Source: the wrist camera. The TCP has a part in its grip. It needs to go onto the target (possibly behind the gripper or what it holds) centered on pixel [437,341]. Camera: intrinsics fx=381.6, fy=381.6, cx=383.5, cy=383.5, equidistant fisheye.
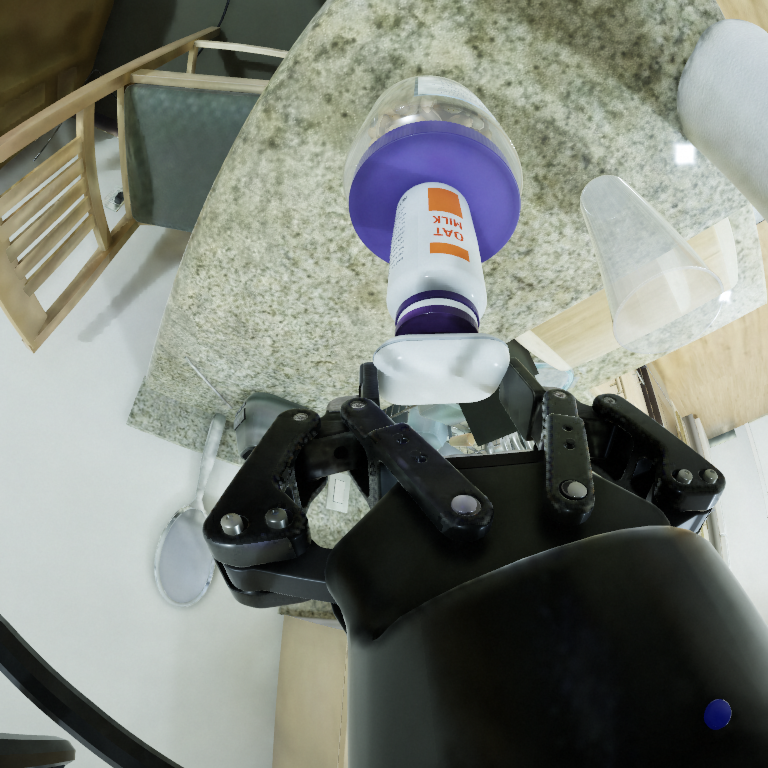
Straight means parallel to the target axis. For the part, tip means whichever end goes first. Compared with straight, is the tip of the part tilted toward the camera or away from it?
The tip is tilted 4° toward the camera.
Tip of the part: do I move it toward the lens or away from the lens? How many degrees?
Away from the lens, 4°
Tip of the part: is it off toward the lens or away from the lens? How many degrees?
Toward the lens, 4°
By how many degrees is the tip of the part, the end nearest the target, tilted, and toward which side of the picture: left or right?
5° to the left
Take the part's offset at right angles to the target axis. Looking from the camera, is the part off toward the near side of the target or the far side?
Far side
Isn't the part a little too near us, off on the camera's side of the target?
No
